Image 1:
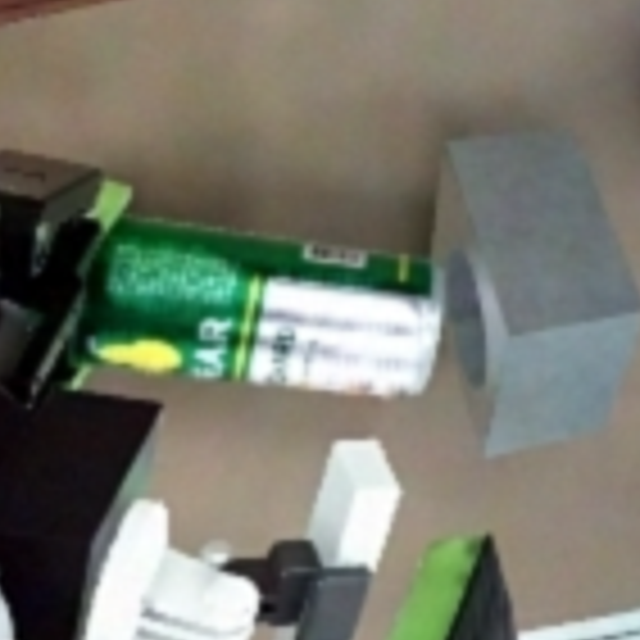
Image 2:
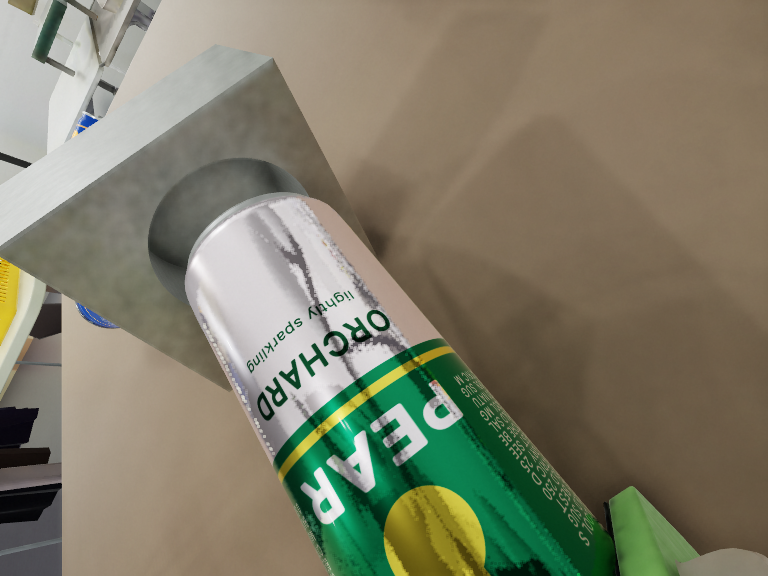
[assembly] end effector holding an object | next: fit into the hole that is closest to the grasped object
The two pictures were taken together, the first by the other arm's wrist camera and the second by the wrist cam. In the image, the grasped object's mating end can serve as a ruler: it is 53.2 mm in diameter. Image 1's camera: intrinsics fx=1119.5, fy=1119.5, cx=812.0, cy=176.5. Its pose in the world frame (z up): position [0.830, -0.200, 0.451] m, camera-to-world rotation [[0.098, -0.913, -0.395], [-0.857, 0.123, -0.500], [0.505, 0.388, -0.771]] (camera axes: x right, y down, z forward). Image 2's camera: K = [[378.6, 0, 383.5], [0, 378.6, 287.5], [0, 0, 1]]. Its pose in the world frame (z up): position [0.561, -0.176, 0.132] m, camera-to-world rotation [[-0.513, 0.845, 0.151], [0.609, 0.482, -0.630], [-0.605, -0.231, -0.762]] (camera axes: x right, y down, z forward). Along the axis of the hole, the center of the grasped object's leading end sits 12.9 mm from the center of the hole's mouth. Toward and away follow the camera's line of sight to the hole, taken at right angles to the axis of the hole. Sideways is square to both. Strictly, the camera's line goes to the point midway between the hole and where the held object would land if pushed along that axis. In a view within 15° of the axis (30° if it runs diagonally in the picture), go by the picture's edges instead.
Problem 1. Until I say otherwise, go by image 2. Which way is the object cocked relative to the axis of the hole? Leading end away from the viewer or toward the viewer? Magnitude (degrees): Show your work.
Leading end at (264, 252)
50 mm back along its center line: (347, 374)
If it were straight, that would be at (348, 339)
The difference has a component of 33.0 px away from the viewer
At about 2.28 px/mm, that's 33.0 / 2.28 = 14.5 mm
Its back end leans asin(14.5 / 50) = 17° that way, so its leading end points toward the viewer
Answer: toward, 17°
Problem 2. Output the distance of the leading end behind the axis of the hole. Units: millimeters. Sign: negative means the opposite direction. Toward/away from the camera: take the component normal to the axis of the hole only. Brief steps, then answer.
Image 2: leading end at (264, 252), hole at (243, 242)
Image 1: leading end at (432, 329), hole at (466, 318)
Let g be the gap along the axis, d the offset away from image 2's camera, and s the offset to the right in image 2
s ≈ 2.7 mm
In image 2 it looks 6.4 mm out along the axis: 0.52 g + 0.85 d - 0.02 s = 6.4
In image 1 it looks 13.1 mm out along the axis: 0.98 g + 0.12 d + 0.17 s = 13.1
Solving: g = 12.9 mm, d = -0.3 mm
Answer: -0.3
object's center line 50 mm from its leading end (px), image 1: (292, 312)
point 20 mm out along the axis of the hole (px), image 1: (413, 328)
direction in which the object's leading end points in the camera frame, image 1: [0.89, 0.18, 0.41]
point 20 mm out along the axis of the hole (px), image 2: (267, 268)
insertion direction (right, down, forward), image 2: [-0.61, -0.48, 0.63]
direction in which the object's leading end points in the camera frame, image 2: [-0.58, -0.71, 0.40]
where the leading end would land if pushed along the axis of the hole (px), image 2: (248, 236)
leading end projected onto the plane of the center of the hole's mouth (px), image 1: (465, 323)
